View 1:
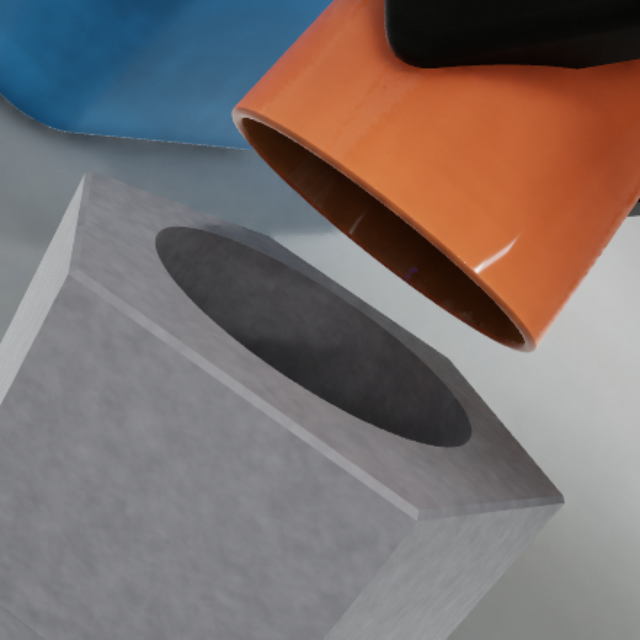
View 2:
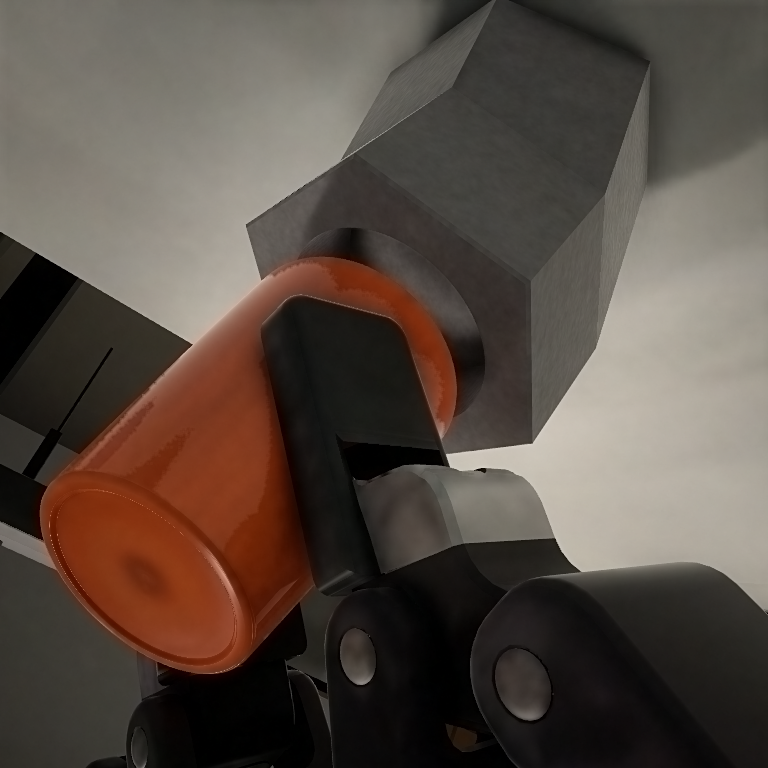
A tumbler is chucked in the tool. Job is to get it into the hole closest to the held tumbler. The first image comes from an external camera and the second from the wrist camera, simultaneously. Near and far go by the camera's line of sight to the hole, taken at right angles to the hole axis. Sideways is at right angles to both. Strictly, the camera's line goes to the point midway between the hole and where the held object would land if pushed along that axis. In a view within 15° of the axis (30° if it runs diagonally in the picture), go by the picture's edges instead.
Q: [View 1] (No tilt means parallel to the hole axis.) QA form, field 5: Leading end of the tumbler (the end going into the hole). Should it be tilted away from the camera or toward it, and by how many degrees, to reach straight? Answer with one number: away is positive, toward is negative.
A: 13°

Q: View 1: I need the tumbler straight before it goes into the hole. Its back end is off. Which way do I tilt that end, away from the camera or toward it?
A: Toward the camera.

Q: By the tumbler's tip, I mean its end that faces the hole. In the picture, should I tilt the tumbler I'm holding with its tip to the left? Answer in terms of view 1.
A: No

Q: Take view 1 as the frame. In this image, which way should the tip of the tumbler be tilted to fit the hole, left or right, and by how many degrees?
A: Right, 5 degrees
